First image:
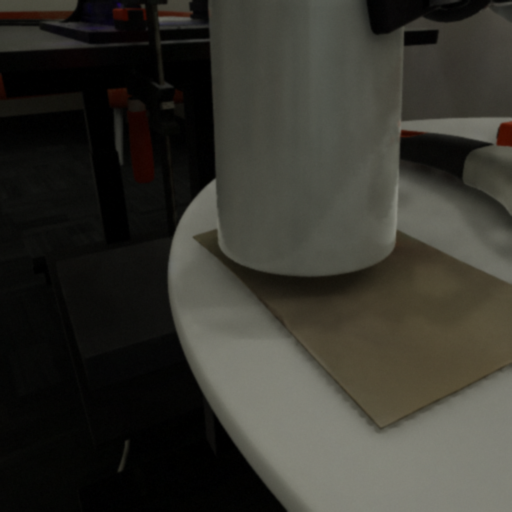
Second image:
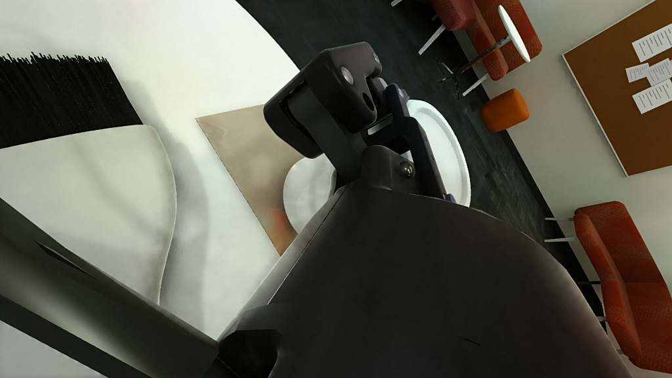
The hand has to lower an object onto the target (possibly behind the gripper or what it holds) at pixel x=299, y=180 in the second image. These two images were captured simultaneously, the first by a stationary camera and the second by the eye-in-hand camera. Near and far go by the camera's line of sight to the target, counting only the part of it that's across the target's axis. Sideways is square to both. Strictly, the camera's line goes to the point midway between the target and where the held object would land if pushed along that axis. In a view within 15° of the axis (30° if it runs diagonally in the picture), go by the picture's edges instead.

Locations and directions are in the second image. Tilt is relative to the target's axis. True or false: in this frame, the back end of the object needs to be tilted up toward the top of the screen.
True
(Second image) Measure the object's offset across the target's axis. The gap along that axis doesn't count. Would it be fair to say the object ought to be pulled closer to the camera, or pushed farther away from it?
pulled
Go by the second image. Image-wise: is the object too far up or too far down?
Too far down
